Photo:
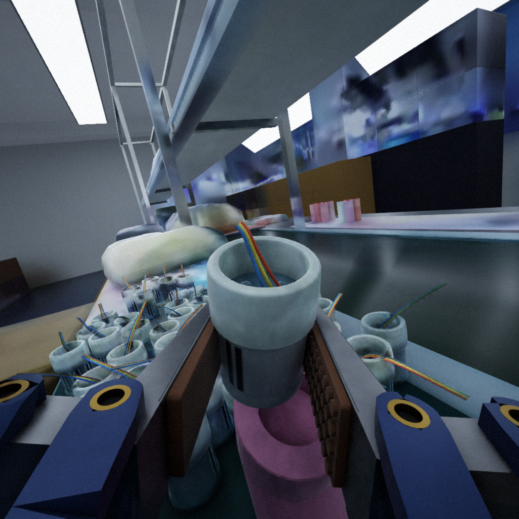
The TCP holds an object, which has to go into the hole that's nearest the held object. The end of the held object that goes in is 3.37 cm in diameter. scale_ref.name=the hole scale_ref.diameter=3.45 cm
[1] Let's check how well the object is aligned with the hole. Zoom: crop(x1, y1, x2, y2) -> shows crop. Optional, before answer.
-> crop(110, 180, 430, 500)
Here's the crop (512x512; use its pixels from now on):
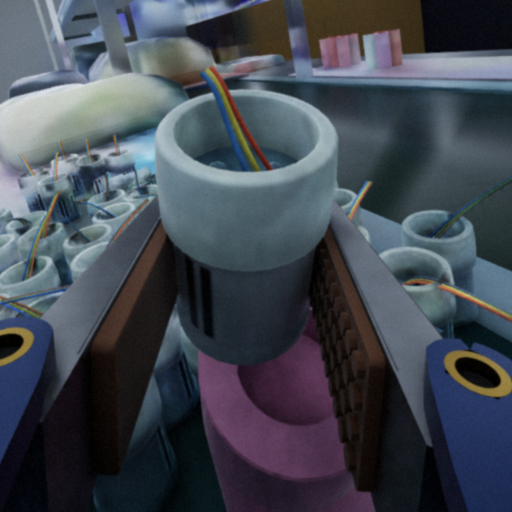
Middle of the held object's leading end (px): (243, 299)
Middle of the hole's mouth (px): (293, 358)
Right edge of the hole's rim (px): (351, 367)
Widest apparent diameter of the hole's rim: 125 px
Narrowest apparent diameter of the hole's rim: 110 px
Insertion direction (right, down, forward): [0.00, 0.83, 0.56]
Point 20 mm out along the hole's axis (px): (298, 321)
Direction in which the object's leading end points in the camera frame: [-0.01, 0.86, 0.51]
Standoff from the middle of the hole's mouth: 30 mm
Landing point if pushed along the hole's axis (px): (242, 357)
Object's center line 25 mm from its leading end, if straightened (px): (244, 235)
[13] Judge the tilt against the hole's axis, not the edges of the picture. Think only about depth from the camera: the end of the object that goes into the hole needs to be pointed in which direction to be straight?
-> Away from the camera
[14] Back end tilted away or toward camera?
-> away
